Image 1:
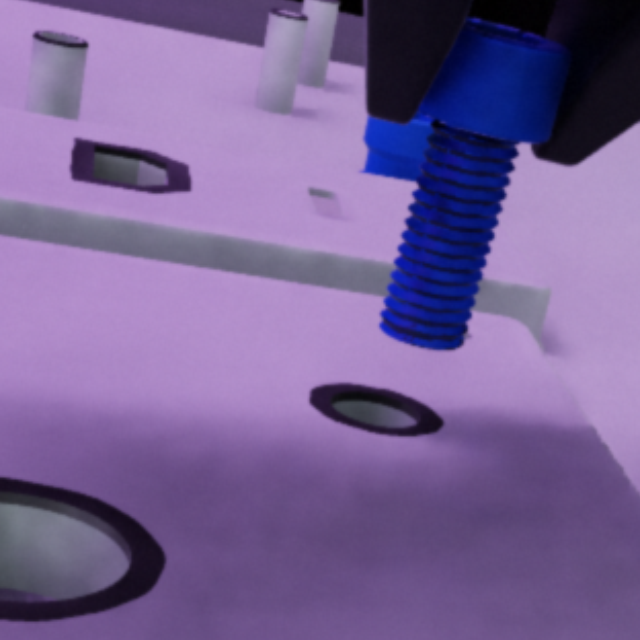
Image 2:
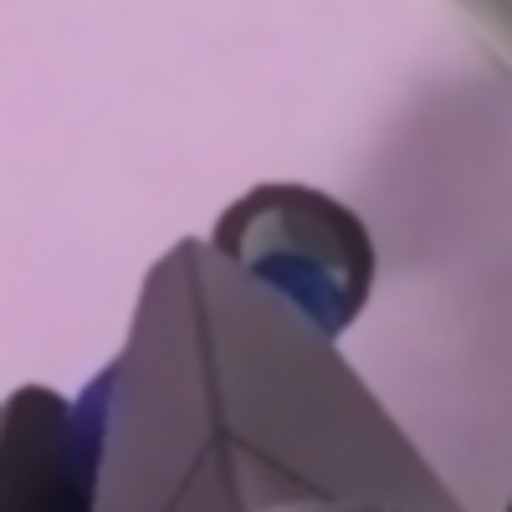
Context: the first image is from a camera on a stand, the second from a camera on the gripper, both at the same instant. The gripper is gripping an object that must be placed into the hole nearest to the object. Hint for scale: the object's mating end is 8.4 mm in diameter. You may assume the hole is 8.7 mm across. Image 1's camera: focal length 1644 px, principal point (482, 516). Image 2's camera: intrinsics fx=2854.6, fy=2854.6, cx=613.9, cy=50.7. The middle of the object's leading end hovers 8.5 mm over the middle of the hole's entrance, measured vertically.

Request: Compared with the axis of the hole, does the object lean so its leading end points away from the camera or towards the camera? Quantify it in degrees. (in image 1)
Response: Towards, 1°

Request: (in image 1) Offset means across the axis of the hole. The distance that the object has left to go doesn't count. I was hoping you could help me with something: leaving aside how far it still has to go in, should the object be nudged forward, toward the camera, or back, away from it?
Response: back

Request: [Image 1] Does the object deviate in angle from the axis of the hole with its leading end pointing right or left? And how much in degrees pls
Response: Left, 2°
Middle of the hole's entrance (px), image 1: (375, 409)
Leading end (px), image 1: (420, 334)
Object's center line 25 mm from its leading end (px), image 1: (487, 66)
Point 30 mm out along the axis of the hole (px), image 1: (441, 96)
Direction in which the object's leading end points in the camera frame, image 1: [-0.25, 0.90, 0.37]
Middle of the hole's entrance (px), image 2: (291, 262)
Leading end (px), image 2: (290, 304)
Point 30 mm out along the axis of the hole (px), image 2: (140, 430)
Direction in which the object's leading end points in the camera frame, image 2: [0.21, -0.27, 0.94]
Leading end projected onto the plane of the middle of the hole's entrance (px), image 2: (328, 261)
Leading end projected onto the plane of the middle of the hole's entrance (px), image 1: (402, 419)
